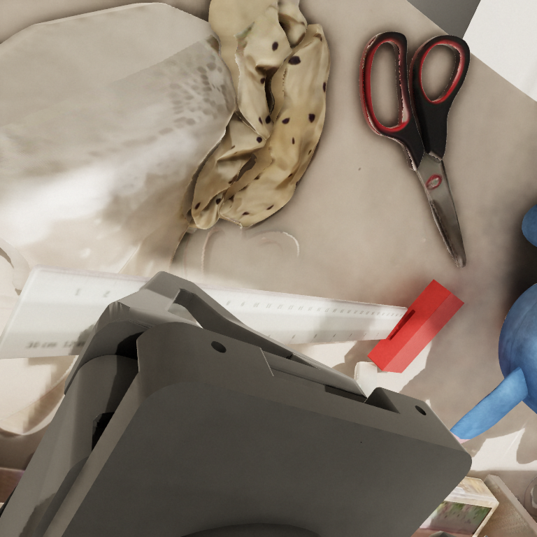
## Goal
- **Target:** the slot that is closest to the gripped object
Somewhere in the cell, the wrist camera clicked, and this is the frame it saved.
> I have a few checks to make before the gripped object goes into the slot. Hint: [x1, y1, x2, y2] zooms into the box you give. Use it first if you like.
[330, 270, 430, 370]
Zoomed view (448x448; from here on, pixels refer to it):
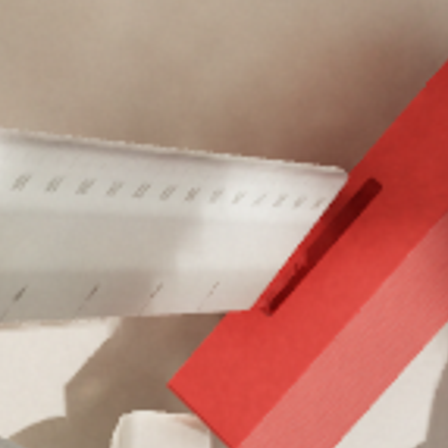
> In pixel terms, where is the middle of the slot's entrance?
(319, 247)
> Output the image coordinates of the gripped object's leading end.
(294, 239)
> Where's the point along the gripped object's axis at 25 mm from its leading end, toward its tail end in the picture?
(246, 238)
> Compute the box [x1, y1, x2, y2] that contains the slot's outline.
[256, 175, 384, 319]
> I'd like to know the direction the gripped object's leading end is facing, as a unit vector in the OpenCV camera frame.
[0.58, 0.11, 0.81]
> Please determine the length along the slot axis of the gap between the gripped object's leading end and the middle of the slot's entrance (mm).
8.5
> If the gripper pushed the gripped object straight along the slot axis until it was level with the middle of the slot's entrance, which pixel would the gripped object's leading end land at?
(309, 245)
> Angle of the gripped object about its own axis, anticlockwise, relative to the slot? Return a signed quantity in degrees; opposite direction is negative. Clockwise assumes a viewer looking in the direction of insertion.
2.1
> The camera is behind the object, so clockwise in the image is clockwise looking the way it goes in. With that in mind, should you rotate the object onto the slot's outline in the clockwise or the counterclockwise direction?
Rotate it in the clockwise direction.
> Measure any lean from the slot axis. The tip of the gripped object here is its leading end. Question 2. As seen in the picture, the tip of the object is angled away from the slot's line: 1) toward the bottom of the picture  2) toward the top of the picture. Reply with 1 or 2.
2
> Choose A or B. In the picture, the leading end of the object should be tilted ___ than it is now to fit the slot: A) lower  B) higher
A
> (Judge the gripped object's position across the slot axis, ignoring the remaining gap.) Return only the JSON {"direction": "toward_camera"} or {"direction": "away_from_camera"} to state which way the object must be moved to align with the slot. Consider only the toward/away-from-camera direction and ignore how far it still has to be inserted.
{"direction": "toward_camera"}
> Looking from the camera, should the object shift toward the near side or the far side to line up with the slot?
Near side
